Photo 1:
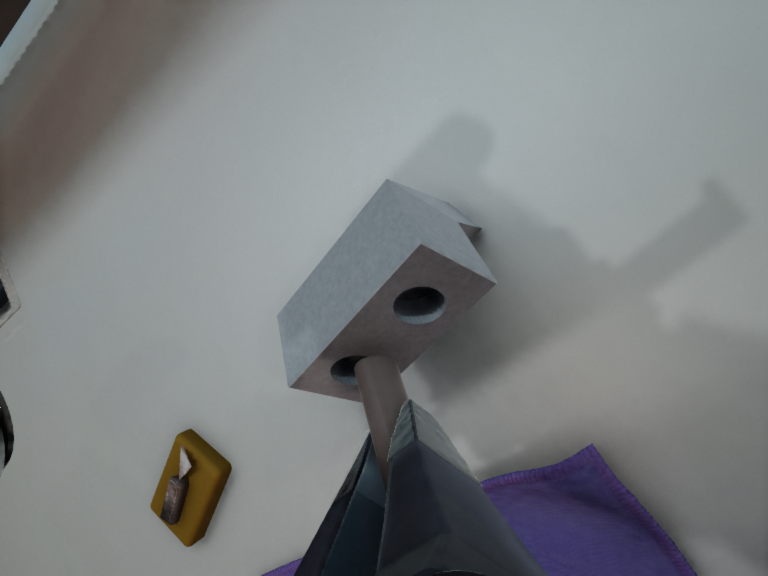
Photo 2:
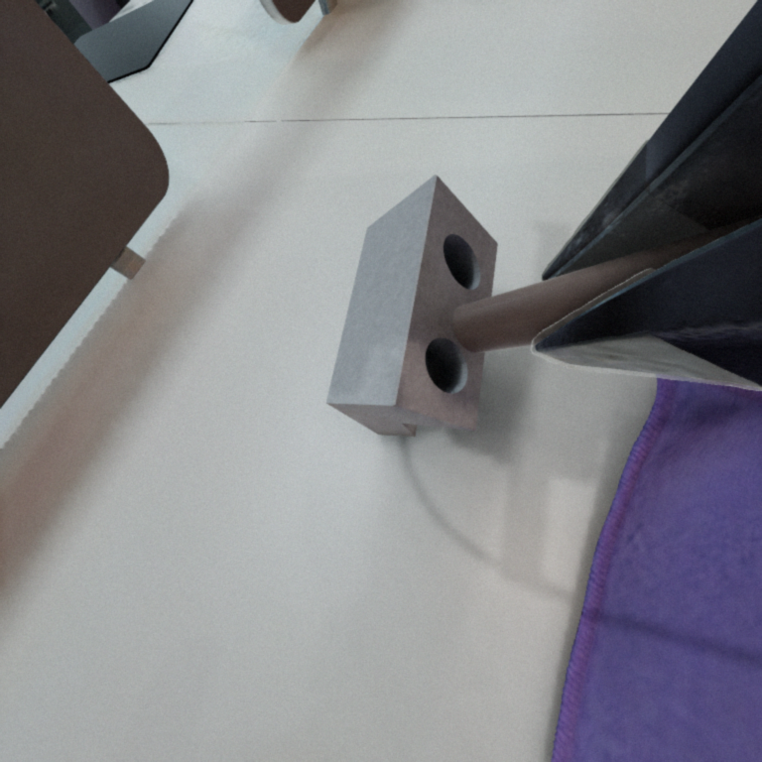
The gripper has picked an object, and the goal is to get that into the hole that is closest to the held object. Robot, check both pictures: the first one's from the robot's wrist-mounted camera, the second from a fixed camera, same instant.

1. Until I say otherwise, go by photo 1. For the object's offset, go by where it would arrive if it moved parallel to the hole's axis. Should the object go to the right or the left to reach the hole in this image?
The left
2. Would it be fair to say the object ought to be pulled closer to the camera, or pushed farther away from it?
pushed
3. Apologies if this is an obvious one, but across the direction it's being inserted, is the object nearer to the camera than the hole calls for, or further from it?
nearer
